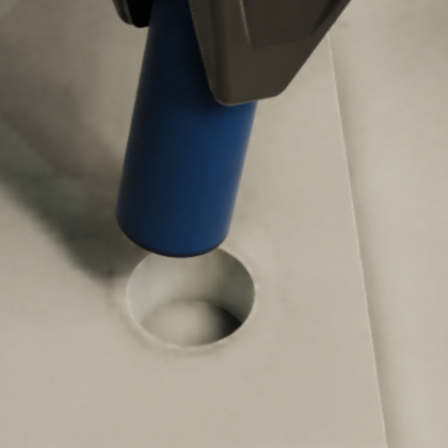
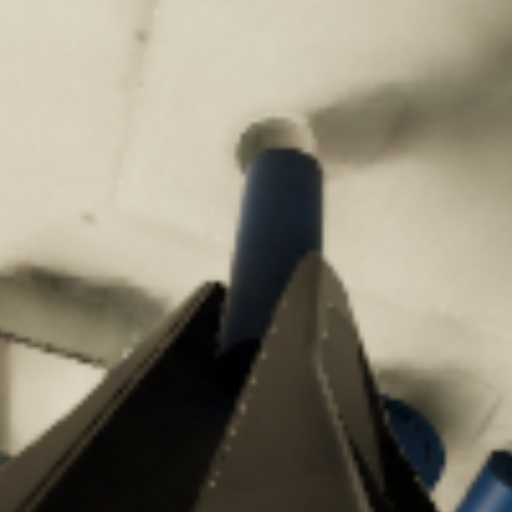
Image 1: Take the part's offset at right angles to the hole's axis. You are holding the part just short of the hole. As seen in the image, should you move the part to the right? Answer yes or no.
Yes
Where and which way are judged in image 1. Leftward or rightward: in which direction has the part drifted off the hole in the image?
Leftward
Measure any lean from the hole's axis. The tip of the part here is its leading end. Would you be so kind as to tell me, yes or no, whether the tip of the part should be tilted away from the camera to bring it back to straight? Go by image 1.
Yes
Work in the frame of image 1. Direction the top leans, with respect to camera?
Away from the camera.
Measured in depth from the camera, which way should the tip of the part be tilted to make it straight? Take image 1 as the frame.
Away from the camera
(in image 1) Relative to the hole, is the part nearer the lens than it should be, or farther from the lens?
Farther
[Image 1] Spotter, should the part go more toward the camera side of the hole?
Yes
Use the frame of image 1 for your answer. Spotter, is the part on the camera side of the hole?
No
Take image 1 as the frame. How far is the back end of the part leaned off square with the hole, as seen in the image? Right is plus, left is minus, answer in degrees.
9°
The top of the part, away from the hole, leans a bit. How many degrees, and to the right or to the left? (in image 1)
9° to the right
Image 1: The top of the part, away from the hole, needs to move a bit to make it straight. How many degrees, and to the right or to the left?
9° to the left
